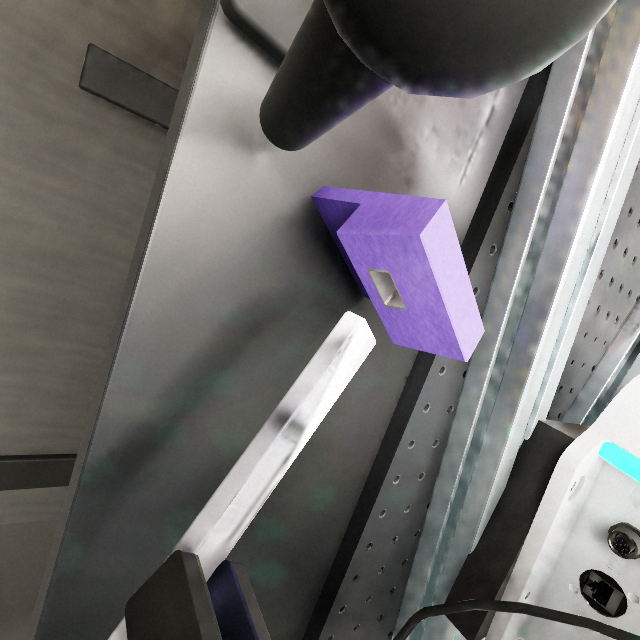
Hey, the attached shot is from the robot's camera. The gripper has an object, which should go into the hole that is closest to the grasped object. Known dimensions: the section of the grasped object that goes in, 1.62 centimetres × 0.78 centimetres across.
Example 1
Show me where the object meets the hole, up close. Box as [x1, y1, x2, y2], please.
[220, 220, 490, 490]
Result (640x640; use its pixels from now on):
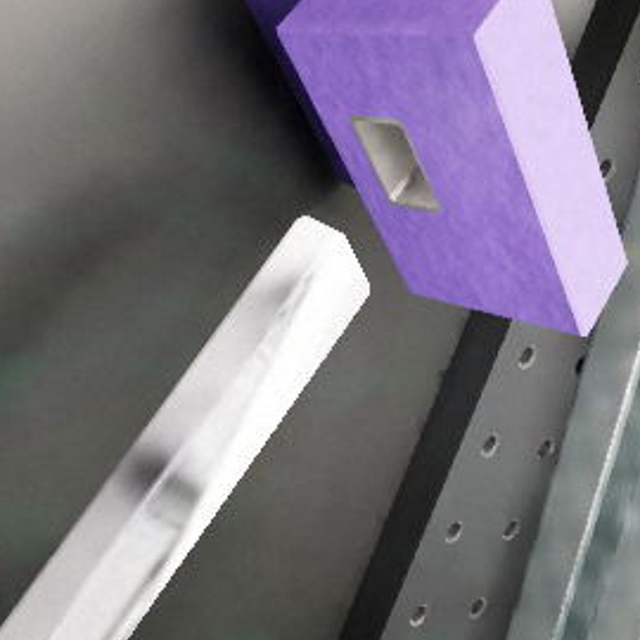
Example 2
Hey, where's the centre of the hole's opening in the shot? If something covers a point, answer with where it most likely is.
(396, 165)
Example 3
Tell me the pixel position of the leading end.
(340, 247)
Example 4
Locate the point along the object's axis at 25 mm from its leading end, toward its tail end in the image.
(237, 390)
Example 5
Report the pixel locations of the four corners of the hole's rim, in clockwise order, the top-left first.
(352, 120), (400, 125), (438, 209), (391, 201)
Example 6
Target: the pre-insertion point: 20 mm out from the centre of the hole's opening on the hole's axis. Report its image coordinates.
(324, 263)
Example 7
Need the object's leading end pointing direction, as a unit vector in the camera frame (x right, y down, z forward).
[0.59, -0.79, 0.19]
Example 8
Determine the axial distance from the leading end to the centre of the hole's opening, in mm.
16
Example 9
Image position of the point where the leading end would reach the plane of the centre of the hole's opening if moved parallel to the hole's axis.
(398, 167)
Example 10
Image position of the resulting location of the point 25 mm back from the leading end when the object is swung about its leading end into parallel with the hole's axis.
(240, 383)
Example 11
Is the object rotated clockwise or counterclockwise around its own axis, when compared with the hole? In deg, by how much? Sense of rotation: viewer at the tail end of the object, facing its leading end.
11° clockwise
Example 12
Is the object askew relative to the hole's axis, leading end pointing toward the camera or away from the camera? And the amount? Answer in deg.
12° toward
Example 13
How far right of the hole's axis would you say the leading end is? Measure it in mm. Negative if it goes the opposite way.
0
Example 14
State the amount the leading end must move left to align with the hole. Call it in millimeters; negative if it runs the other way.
0
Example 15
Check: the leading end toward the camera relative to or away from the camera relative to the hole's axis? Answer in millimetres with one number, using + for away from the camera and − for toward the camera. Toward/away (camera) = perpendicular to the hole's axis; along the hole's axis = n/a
0
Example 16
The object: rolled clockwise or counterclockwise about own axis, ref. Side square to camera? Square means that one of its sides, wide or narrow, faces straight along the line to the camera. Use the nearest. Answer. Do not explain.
counterclockwise
